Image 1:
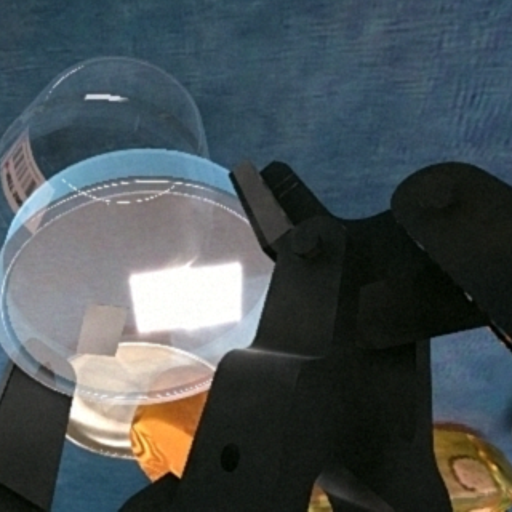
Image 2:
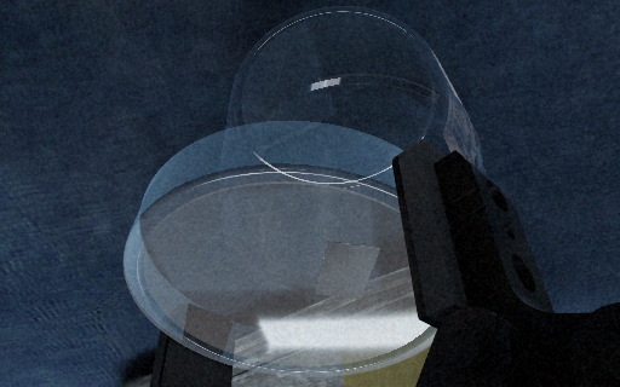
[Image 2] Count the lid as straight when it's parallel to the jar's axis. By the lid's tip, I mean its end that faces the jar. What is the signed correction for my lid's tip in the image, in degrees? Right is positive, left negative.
-6°

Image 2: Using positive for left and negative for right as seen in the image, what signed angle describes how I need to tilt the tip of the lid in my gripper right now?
6°

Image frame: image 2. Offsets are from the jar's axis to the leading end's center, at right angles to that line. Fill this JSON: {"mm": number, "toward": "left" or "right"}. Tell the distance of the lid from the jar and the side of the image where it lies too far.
{"mm": 17, "toward": "left"}

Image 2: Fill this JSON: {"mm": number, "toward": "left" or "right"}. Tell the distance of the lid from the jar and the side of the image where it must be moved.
{"mm": 17, "toward": "right"}

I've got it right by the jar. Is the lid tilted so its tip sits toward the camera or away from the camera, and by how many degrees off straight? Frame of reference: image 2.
Tip toward the camera, 2°

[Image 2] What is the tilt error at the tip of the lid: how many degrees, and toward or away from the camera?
2° toward the camera

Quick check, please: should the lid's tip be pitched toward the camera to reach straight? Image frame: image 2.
No

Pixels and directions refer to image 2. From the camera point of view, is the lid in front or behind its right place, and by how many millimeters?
In front, 6 mm
